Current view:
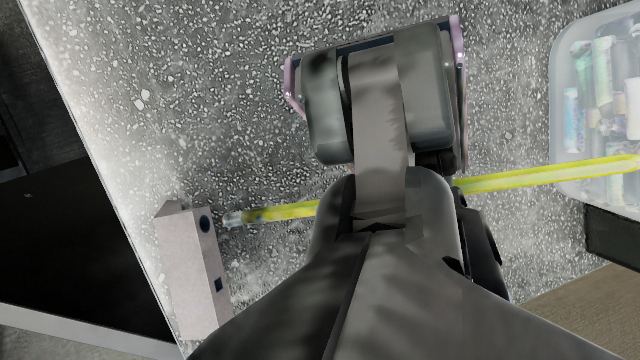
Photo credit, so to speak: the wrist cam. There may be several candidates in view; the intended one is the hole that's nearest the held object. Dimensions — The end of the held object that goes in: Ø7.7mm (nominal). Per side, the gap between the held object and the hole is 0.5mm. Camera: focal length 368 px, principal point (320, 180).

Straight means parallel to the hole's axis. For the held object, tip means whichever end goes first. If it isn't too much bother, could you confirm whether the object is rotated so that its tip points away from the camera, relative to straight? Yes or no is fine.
No

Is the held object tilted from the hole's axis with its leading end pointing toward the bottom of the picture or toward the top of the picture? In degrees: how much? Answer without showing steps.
up, 1°

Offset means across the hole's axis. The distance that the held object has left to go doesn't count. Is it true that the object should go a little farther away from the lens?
Yes
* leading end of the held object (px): (225, 221)
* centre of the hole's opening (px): (204, 224)
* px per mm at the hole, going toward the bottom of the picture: 1.8
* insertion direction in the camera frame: [-0.94, 0.18, 0.29]
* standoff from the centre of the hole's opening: 0.016 m
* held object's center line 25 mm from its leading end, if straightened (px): (268, 214)
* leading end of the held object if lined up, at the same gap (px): (230, 219)
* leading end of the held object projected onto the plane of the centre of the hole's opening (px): (198, 225)
